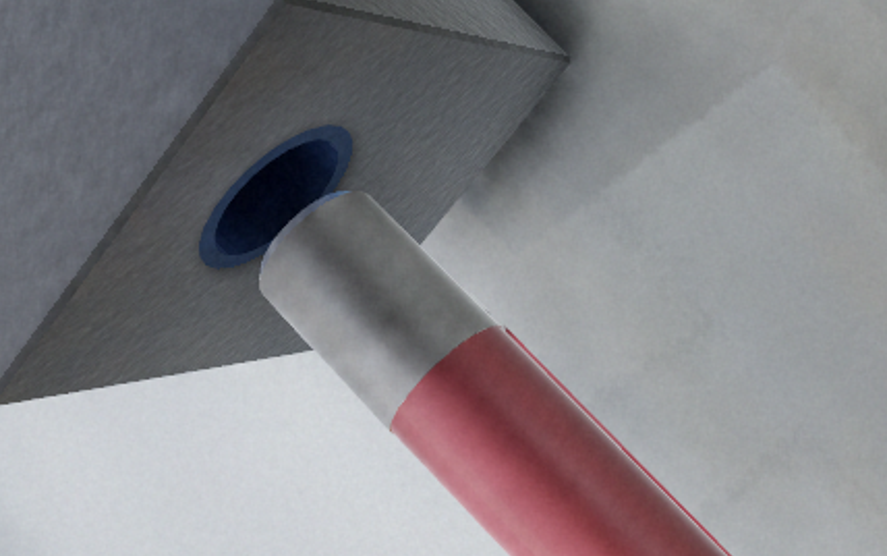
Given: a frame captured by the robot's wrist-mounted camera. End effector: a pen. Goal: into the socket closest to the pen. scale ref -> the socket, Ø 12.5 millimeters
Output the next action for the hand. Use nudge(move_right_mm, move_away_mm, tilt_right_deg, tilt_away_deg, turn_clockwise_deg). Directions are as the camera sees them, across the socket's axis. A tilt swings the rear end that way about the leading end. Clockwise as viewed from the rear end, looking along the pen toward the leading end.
nudge(0.3, 3.0, -1, 0, 0)
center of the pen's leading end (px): [307, 236]
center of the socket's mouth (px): [277, 198]
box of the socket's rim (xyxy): [214, 139, 338, 255]
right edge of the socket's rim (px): [335, 145]
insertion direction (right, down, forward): [-0.68, -0.71, 0.19]
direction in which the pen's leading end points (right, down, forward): [-0.69, -0.70, 0.18]
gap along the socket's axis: 5 mm
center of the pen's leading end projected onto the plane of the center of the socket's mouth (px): [264, 189]
